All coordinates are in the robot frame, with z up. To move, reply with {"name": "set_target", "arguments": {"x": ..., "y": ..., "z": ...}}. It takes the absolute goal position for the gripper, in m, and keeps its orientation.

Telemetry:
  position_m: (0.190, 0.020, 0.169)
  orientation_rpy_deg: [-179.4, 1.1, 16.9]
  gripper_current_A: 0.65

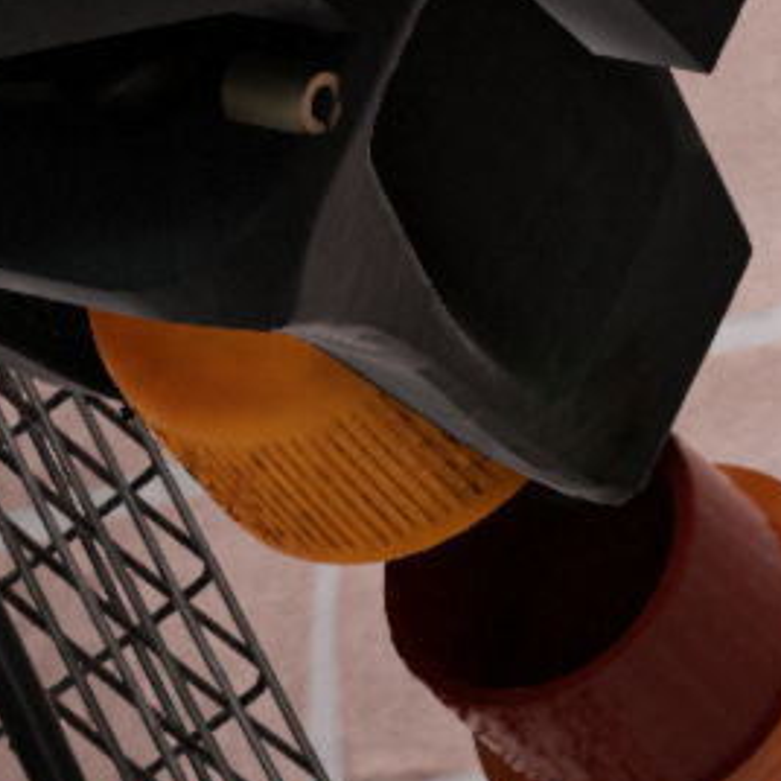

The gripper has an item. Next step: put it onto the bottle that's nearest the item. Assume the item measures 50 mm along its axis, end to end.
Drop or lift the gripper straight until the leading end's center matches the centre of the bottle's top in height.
{"name": "set_target", "arguments": {"x": 0.190, "y": 0.020, "z": 0.165}}

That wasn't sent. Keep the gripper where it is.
{"name": "set_target", "arguments": {"x": 0.190, "y": 0.020, "z": 0.169}}
